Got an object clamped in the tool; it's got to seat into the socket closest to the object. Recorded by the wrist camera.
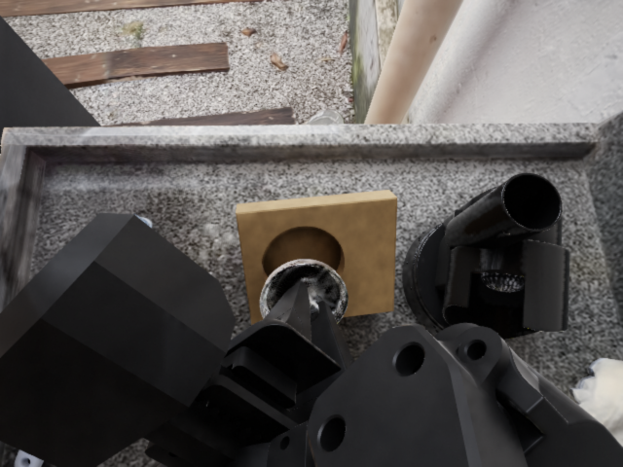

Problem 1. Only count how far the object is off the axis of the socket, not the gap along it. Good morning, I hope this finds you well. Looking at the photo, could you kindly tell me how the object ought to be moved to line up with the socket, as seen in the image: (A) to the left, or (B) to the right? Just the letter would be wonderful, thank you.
B

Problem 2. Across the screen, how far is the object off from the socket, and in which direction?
3.8 mm to the left

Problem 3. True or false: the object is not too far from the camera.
False

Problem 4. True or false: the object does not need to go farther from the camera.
True
